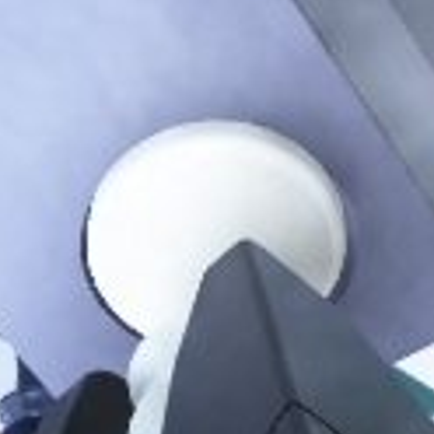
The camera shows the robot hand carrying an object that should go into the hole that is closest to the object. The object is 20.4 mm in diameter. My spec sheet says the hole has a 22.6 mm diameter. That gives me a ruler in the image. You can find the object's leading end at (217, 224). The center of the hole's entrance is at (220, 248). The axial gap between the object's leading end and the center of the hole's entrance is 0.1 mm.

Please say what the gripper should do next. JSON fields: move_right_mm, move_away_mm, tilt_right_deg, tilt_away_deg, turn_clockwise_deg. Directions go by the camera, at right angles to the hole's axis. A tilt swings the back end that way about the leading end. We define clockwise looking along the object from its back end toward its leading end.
{"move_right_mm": 0.2, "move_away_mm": 2.4, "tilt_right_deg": 0, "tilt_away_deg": 0, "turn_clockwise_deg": 0}
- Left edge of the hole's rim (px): (80, 249)
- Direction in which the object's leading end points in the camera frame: [-0.08, -0.44, 0.90]
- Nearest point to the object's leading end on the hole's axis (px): (220, 249)
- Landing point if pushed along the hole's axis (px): (217, 224)
